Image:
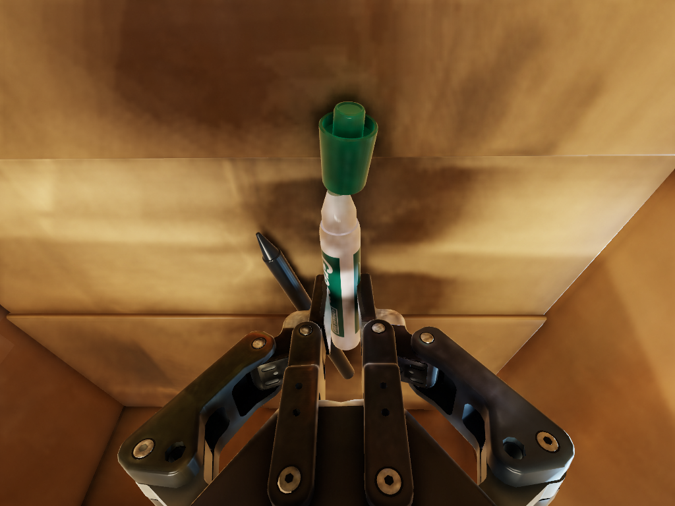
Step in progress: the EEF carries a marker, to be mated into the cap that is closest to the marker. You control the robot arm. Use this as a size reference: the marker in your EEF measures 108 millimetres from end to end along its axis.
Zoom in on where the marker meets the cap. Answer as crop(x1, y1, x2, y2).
crop(270, 120, 420, 270)
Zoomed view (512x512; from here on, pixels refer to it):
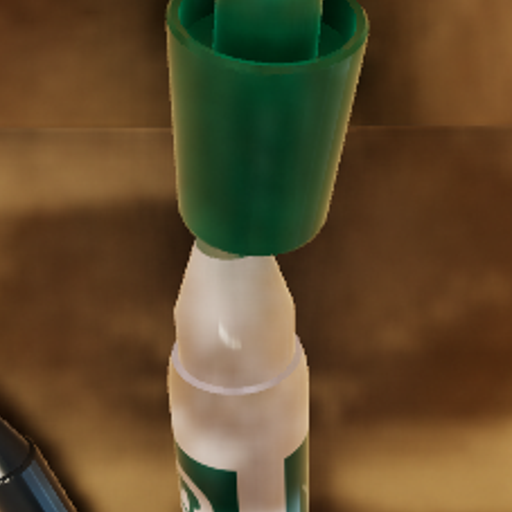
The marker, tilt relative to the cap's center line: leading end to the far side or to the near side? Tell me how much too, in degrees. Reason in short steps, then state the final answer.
Leading end at (230, 239)
30 mm back along its center line: (241, 429)
If it were straight, that would be at (219, 415)
The difference has a component of 14.0 px to the near side
At about 5.57 px/mm, that's 14.0 / 5.57 = 2.5 mm
Its tail end leans asin(2.5 / 30) = 5° that way, so its leading end points to the far side
Answer: Far side, 5 deg
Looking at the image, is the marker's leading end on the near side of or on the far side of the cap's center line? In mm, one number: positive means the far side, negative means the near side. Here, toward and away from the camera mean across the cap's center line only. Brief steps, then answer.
Leading end at (230, 239), cap at (252, 209)
Gap along the axis ≈ 5.5 mm
Pushed straight in, it lands at (232, 200)
Its miss has a component of 7.8 px to the far side
Scale that way ≈ 5.63 px/mm
Offset = 7.8 / 5.63 = 1.4 mm
Answer: 1.4
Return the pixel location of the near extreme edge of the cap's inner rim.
(249, 253)
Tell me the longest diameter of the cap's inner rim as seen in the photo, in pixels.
134 px
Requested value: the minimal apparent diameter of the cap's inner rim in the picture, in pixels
83 px
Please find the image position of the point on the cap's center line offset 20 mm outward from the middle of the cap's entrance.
(242, 341)
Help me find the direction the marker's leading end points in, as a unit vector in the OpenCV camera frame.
[-0.05, -0.71, -0.70]
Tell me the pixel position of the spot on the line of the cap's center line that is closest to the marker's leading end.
(249, 248)
